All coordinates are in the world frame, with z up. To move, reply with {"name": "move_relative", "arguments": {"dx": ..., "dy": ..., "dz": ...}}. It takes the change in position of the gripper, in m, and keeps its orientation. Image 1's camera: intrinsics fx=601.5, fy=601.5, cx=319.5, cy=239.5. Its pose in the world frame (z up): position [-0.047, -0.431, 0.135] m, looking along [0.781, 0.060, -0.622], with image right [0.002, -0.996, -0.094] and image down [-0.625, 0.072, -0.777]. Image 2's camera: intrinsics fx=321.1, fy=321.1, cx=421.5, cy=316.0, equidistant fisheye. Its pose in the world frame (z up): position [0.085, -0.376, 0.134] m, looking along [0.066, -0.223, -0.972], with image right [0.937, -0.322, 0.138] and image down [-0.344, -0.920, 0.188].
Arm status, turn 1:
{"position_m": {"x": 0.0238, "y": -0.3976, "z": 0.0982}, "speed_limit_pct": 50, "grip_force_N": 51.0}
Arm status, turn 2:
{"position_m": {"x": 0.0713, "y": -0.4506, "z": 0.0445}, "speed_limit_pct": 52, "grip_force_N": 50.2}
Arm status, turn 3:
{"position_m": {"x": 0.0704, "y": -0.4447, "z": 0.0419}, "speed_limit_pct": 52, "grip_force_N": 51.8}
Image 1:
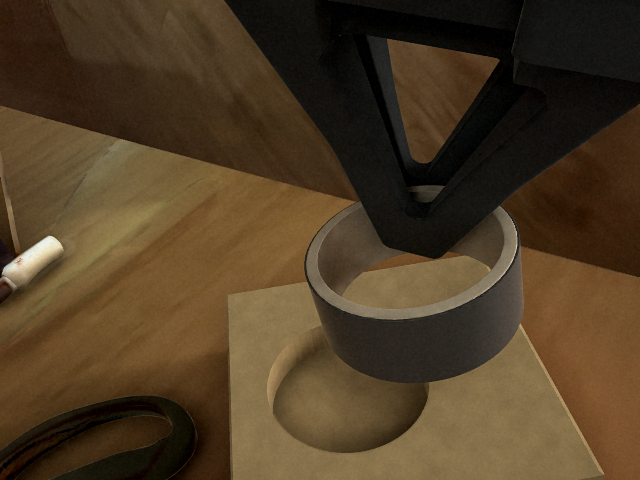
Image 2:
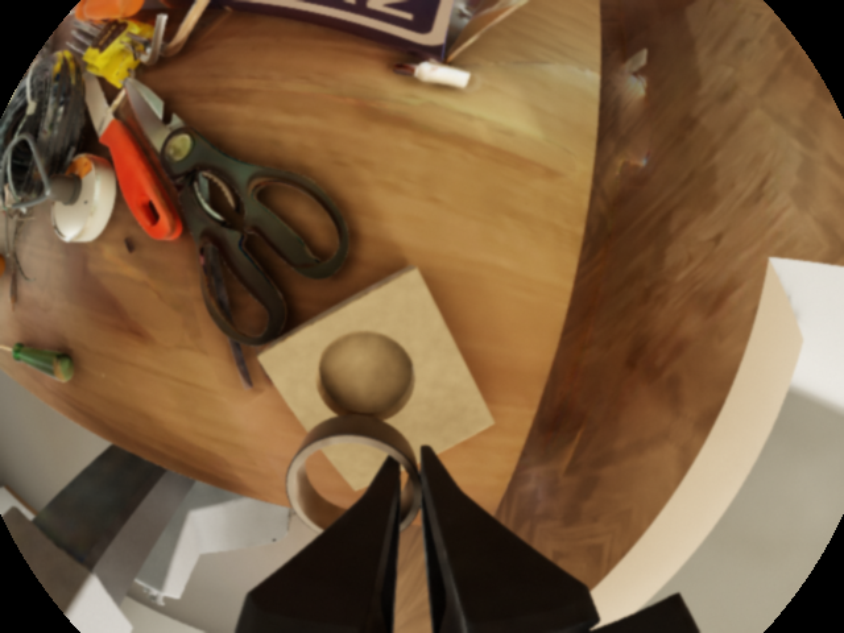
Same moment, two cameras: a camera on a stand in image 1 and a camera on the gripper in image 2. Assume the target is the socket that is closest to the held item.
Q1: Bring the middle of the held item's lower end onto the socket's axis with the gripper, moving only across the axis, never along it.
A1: {"name": "move_relative", "arguments": {"dx": 0.0102, "dy": 0.0185, "dz": 0.0000}}
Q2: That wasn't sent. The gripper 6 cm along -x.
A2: {"name": "move_relative", "arguments": {"dx": -0.0600, "dy": 0.0000, "dz": 0.0000}}
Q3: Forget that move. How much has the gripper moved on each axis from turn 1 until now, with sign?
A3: {"x": 0.0466, "y": -0.0471, "z": -0.0563}
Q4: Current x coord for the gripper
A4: 0.0704 m
